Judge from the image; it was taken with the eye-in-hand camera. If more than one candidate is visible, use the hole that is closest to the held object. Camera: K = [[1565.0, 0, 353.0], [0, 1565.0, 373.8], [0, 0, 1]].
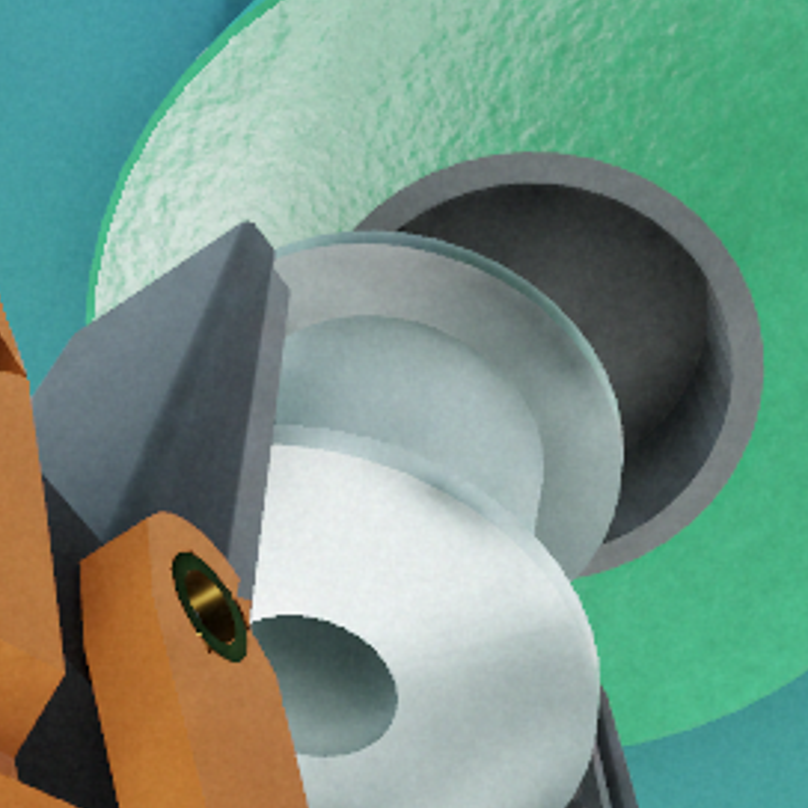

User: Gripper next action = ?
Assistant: Tilt the held object's rear end 7 degrees right and 9 degrees to the near side, pivoting on its leading end. Shift the held object 15.8 mm right and 5.0 mm to the far side. Then push it straight in.

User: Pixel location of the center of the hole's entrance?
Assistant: (527,379)

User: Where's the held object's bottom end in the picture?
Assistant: (388,440)

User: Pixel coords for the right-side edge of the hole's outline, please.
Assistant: (731,386)

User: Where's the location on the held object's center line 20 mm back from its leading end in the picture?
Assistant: (351,551)

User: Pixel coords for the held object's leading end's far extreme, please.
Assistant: (391,621)

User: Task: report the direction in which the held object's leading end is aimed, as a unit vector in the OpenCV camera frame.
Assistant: [0.20, -0.50, 0.84]

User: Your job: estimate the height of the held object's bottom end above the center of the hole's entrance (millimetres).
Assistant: 32.2

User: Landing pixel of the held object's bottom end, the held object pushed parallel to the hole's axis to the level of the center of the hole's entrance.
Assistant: (403,337)

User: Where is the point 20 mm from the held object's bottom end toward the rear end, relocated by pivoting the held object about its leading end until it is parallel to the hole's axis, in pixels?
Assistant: (376,526)
